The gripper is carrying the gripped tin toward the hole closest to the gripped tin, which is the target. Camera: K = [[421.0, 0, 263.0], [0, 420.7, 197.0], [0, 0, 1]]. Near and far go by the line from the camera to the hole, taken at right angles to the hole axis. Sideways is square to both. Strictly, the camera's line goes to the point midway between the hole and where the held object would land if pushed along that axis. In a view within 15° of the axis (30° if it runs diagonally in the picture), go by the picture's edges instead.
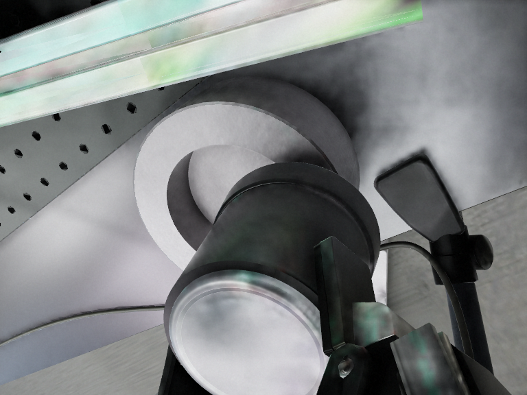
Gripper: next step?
Tilt the gripped tin's rear end 6 degrees to the far side, pivoting on its leading end. Shift the gripped tin 32 mm left and 19 mm to the far side. Then push it straight in.
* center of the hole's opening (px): [234, 213]
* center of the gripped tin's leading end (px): [296, 238]
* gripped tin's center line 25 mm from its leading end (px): [284, 268]
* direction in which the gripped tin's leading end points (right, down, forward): [0.27, -0.41, 0.87]
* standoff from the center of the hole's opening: 18 mm
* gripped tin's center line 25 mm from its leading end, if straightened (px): [282, 272]
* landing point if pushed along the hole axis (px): [304, 217]
